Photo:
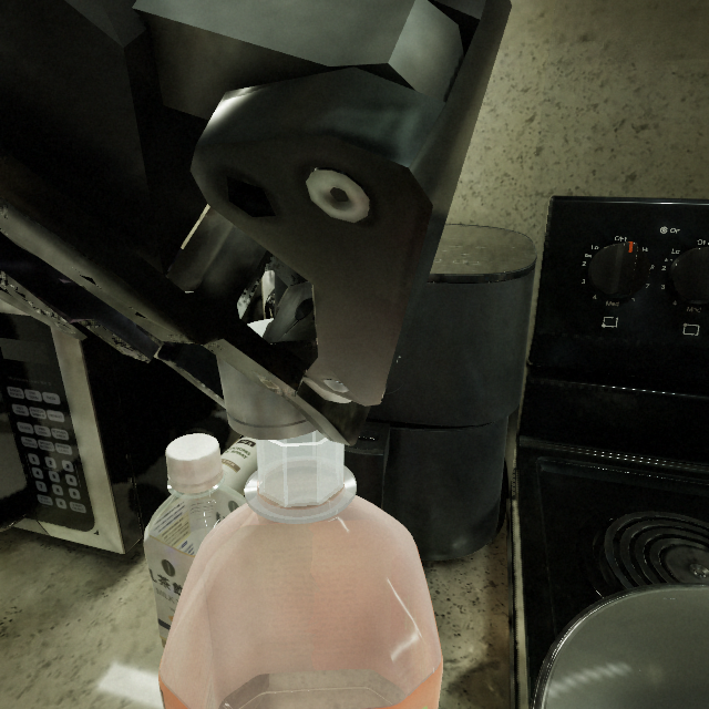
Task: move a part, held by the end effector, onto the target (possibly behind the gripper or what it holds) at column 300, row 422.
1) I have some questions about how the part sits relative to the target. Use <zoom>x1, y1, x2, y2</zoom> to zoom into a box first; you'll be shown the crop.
<zoom>190, 280, 420, 510</zoom>
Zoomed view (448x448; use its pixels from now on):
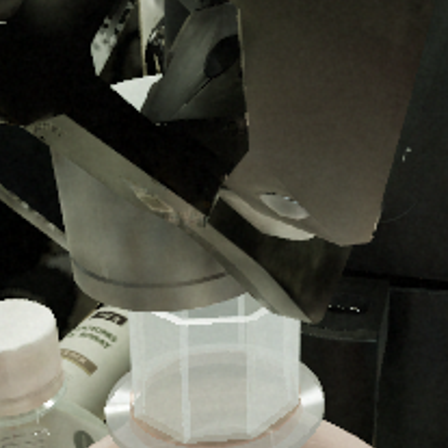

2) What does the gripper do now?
Swing the part's top 6° right and 3° to the far side, pivoting on its bottom. Move the part 0.0043 m right. Then push it straight on.
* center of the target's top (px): (214, 278)
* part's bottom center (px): (184, 254)
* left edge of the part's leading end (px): (74, 270)
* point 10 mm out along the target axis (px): (212, 218)
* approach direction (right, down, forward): [-0.01, 0.93, 0.36]
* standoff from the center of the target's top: 0.0041 m
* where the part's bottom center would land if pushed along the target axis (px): (185, 279)
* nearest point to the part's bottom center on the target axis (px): (213, 254)
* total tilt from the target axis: 6°
